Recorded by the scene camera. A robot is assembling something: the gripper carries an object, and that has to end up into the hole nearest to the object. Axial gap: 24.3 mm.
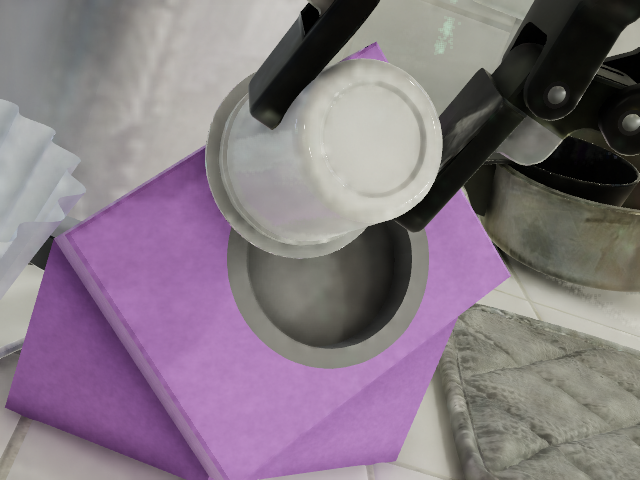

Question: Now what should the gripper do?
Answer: Move the object 27.4 mm down in the image and 13.9 mm away from the camera. Then push it straight in.

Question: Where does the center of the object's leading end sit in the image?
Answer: (298, 160)

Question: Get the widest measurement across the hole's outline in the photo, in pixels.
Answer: 178

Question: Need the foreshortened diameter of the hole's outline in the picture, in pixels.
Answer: 164

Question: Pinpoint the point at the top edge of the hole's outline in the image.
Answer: (315, 171)

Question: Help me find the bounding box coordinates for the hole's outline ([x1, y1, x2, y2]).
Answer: [246, 170, 411, 348]

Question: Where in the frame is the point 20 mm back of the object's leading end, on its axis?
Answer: (329, 152)

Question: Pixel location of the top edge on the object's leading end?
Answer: (281, 64)

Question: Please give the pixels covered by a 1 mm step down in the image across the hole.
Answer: 3.6

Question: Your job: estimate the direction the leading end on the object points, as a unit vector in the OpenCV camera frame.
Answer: [-0.38, 0.04, 0.93]

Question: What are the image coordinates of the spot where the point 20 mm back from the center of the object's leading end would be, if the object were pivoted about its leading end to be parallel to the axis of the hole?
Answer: (328, 151)

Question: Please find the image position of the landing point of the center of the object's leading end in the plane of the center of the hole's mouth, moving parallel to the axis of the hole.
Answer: (268, 170)

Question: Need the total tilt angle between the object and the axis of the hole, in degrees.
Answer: 1
